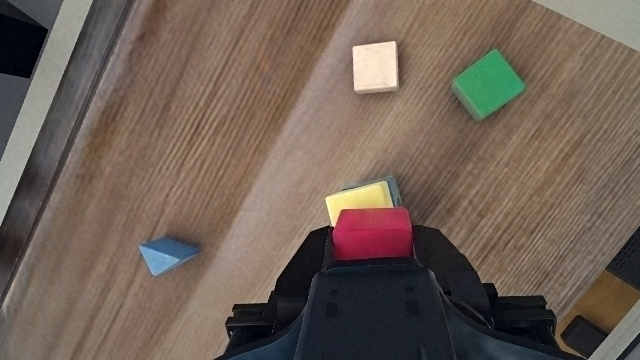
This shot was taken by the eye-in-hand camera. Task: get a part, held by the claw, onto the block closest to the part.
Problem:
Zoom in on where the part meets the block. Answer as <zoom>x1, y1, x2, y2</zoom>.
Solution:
<zoom>250, 60, 510, 320</zoom>
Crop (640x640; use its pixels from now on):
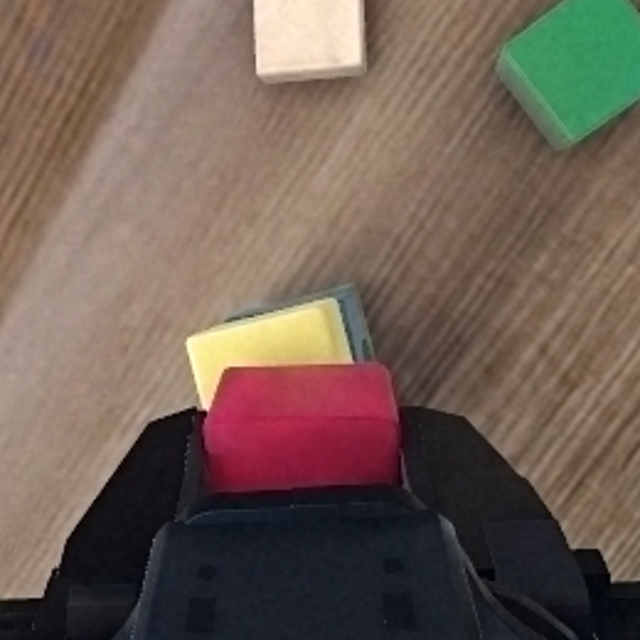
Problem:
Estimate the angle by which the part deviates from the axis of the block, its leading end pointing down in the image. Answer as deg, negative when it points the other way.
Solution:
-10
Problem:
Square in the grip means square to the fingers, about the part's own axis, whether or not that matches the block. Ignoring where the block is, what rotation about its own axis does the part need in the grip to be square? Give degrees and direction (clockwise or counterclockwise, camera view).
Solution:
2° counterclockwise
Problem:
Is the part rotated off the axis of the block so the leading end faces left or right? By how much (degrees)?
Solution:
Left, 7°
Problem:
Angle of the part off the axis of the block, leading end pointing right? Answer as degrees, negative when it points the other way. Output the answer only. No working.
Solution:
-7
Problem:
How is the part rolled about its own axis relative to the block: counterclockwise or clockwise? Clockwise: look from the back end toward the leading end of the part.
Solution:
Clockwise
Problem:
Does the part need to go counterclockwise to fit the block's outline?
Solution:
Yes
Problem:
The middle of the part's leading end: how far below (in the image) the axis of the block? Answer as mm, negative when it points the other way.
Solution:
-8
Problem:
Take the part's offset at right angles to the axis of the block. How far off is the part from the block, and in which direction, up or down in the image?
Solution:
8 mm up
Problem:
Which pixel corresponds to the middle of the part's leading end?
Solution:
(308, 438)
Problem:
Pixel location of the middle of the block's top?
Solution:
(287, 465)
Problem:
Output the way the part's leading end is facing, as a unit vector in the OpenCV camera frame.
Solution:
[0.15, -0.24, 0.96]
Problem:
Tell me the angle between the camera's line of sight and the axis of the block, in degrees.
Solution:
16°
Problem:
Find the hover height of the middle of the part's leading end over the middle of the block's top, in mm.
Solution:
11 mm
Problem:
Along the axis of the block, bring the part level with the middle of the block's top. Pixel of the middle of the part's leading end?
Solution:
(315, 426)
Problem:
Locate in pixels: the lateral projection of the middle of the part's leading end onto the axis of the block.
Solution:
(278, 478)
